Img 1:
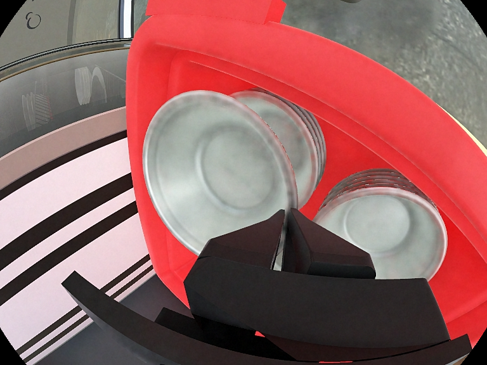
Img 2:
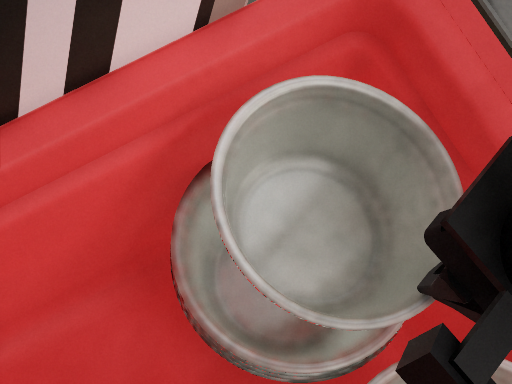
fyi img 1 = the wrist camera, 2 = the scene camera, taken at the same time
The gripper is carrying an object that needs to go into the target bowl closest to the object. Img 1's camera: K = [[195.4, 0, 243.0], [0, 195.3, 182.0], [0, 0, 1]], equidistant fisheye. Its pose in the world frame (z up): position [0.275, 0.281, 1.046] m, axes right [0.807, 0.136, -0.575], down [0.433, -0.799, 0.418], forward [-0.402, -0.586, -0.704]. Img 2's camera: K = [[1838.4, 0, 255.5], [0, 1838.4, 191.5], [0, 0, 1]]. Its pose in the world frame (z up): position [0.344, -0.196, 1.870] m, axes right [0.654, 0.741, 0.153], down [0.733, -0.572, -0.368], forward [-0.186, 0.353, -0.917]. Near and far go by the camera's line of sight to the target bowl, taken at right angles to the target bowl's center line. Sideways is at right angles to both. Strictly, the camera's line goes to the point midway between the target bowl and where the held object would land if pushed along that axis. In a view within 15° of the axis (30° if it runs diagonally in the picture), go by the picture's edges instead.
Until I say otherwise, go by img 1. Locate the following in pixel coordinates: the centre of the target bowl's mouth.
(250, 161)
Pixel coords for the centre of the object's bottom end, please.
(235, 170)
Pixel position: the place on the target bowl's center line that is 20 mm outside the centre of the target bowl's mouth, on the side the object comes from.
(239, 168)
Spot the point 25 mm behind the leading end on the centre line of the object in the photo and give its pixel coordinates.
(221, 179)
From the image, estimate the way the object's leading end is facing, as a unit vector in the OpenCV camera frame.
[0.47, -0.35, 0.81]
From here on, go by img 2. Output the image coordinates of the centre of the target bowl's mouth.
(297, 250)
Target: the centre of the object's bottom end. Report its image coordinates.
(307, 234)
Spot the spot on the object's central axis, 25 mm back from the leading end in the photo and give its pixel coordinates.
(322, 218)
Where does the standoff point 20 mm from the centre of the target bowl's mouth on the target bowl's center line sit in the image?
(303, 238)
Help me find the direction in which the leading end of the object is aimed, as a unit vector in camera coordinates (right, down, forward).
[-0.31, 0.37, 0.87]
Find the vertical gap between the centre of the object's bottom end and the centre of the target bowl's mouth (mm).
27.6
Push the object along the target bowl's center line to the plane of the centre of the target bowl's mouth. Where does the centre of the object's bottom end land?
(299, 251)
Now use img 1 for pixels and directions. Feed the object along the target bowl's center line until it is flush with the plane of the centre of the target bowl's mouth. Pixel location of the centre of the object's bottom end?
(251, 161)
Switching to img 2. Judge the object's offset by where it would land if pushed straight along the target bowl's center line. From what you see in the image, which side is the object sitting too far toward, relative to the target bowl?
The right
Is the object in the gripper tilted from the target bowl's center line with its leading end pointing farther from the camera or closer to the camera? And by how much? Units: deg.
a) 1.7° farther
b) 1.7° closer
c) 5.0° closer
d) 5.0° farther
c
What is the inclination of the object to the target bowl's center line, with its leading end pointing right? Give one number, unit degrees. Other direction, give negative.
-8.1
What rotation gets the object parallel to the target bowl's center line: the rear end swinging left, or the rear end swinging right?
Left
